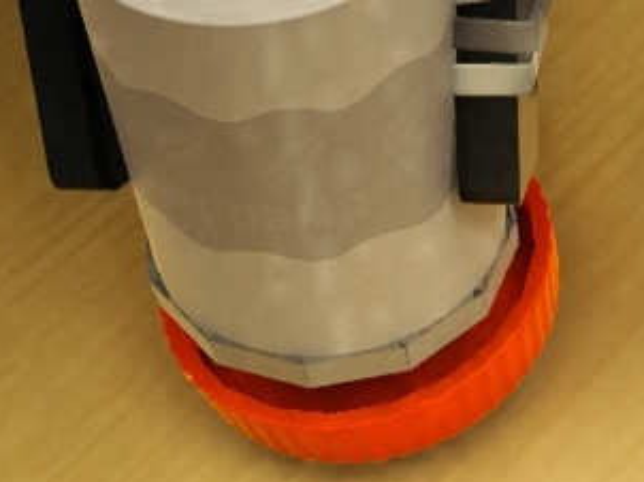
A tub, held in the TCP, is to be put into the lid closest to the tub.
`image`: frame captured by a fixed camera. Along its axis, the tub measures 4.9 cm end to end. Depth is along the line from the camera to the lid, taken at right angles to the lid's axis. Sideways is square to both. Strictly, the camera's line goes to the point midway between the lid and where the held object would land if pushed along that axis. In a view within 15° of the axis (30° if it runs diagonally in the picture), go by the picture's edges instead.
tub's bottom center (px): x=336, y=238
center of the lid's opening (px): x=353, y=256
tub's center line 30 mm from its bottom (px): x=290, y=50
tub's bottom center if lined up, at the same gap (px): x=343, y=233
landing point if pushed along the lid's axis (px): x=347, y=261
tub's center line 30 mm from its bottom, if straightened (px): x=252, y=59

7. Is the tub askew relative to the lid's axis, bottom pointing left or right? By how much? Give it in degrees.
left, 7.7°

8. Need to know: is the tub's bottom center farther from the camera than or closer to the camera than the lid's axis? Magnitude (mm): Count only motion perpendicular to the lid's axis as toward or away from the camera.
0 mm

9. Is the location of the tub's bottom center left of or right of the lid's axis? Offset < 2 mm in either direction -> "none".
none

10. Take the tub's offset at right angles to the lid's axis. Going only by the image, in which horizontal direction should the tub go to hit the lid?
Rightward
